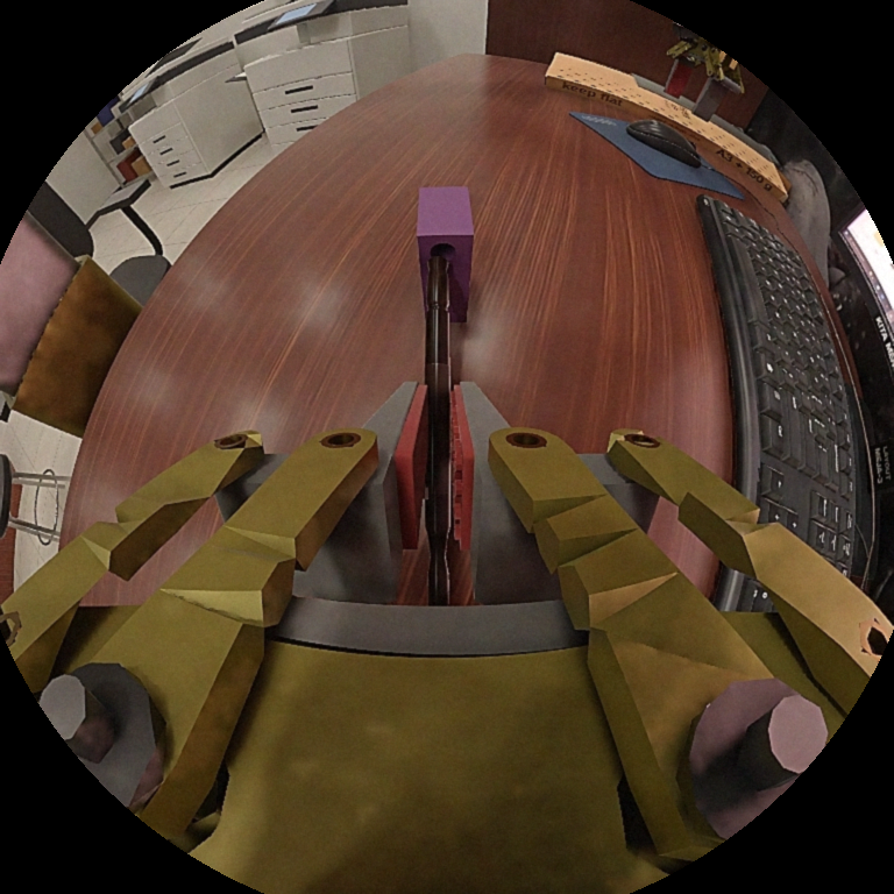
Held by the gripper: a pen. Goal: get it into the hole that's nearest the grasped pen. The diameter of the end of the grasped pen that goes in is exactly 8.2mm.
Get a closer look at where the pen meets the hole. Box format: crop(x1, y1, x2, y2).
crop(380, 200, 500, 320)
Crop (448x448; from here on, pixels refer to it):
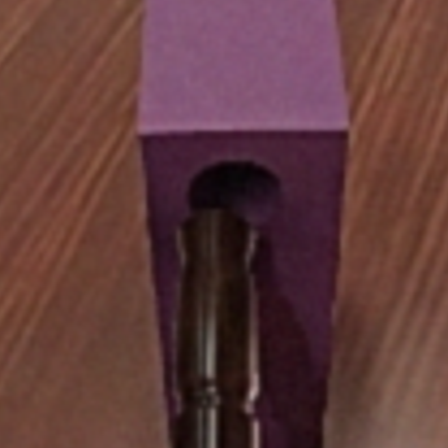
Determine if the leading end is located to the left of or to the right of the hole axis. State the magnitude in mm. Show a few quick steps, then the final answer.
Leading end at [216, 225], hole at [235, 195]
Gap along the axis ≈ 1.6 mm
Pushed straight in, it lands at [216, 216]
Its miss has a component of 19.6 px to the left
Scale that way ≈ 9.53 px/mm
Offset = 19.6 / 9.53 = 2.1 mm
So: 2.1 mm left
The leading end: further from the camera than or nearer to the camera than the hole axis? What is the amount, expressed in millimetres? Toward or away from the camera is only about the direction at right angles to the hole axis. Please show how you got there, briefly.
Leading end at [216, 225], hole at [235, 195]
Gap along the axis ≈ 1.6 mm
Pushed straight in, it lands at [216, 216]
Its miss has a component of 19.9 px further from the camera
Scale that way ≈ 6.73 px/mm
Offset = 19.9 / 6.73 = 3.0 mm
So: 3.0 mm further
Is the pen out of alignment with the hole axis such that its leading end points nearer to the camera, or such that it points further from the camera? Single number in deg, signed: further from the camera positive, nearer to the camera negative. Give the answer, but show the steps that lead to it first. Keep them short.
If it were straight, the pen would be seen about 43° from end-on
It's seen about 57° from end-on
Its tail end leans 57 - 43 = 14° further from the camera, so its leading end points nearer to the camera
So: -14
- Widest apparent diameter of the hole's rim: 97 px
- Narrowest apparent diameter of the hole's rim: 68 px
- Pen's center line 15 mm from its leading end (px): [215, 346]
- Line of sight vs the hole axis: 42 degrees
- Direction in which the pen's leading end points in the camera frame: [0.00, -1.00, 0.02]
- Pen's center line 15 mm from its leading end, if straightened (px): [217, 327]
